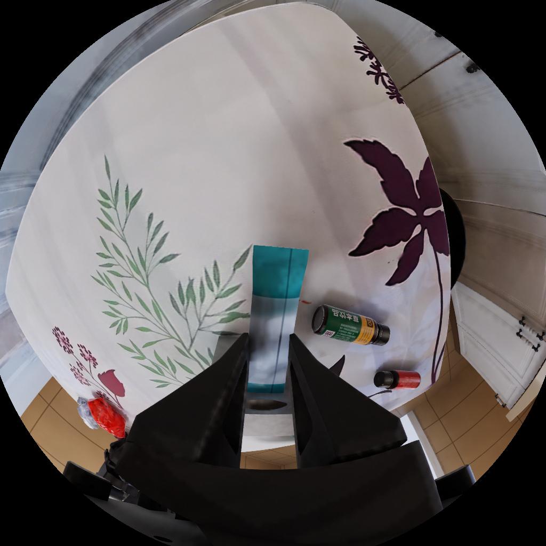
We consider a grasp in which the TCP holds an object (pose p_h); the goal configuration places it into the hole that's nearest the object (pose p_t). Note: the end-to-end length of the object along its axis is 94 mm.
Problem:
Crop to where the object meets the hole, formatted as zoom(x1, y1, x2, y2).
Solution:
zoom(170, 260, 370, 460)
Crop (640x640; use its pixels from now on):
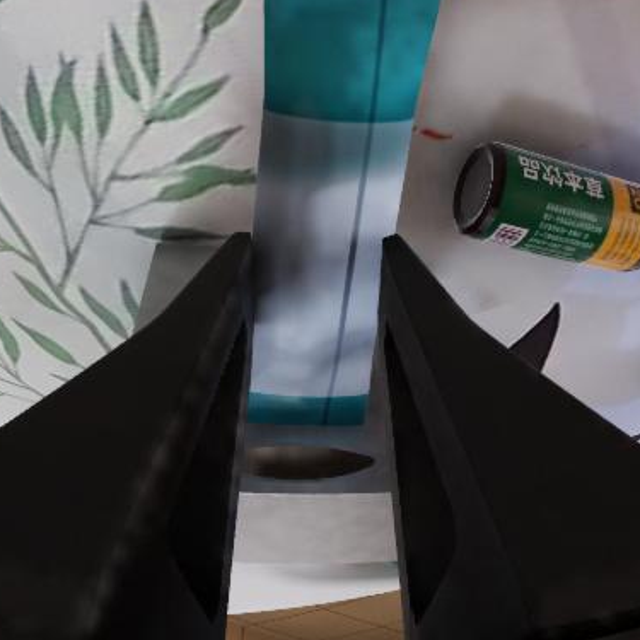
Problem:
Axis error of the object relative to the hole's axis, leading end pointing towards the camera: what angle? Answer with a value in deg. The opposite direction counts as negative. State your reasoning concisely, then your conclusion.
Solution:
If it were straight, the object would be seen about 36° from end-on
It's seen about 40° from end-on
Its rear end leans 40 - 36 = 4° further from the camera, so its leading end points nearer to the camera
Answer: 4
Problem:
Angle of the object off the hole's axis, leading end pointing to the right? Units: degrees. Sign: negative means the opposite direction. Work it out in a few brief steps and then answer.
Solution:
Leading end at [301, 423]
50 mm back along its center line: [326, 226]
If it were straight, that would be at [317, 238]
The difference has a component of 8.4 px to the right
At about 6.24 px/mm, that's 8.4 / 6.24 = 1.3 mm
Its rear end leans asin(1.3 / 50) = 1° that way, so its leading end points to the left
Answer: -1
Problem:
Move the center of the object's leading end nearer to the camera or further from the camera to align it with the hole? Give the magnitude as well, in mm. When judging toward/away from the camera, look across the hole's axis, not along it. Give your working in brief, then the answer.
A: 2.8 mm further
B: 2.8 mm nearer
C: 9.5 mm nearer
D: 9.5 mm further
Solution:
Leading end at [301, 423], hole at [297, 462]
Gap along the axis ≈ 0.8 mm
Pushed straight in, it lands at [301, 425]
Its miss has a component of 36.9 px further from the camera
Scale that way ≈ 3.88 px/mm
Offset = 36.9 / 3.88 = 9.5 mm
Answer: C
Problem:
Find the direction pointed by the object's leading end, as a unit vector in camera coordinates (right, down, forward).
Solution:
[-0.10, 0.96, 0.27]
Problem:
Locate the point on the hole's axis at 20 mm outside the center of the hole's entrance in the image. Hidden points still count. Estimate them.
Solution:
[302, 404]
